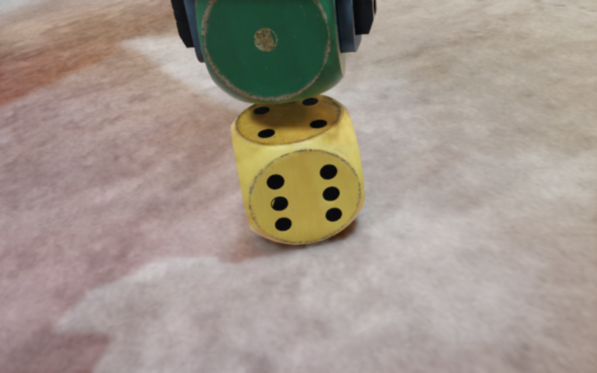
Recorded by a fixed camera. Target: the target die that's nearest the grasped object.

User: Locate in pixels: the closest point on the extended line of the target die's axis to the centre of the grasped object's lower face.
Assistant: (284, 89)
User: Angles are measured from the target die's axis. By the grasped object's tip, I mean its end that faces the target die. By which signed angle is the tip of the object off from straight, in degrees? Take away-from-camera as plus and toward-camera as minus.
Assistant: -5°
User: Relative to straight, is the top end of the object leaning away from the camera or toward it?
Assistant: It leans 5 degrees away from the camera.
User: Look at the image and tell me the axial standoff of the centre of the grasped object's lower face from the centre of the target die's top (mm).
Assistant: 12 mm
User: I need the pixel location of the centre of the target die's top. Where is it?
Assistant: (289, 117)
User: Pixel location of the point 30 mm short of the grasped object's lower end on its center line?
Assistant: (274, 8)
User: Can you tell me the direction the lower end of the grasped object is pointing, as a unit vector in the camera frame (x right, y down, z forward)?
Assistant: [0.13, 0.87, 0.48]
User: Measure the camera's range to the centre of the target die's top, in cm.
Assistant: 24.0 cm
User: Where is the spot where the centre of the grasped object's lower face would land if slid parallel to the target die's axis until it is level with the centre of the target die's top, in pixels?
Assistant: (289, 110)
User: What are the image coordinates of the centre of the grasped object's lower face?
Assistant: (285, 83)
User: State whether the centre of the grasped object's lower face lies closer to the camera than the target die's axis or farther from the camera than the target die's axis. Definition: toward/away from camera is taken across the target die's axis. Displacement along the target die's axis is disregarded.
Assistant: Farther
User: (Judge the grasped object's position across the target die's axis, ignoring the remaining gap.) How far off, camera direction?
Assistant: 6 mm too far from the camera.
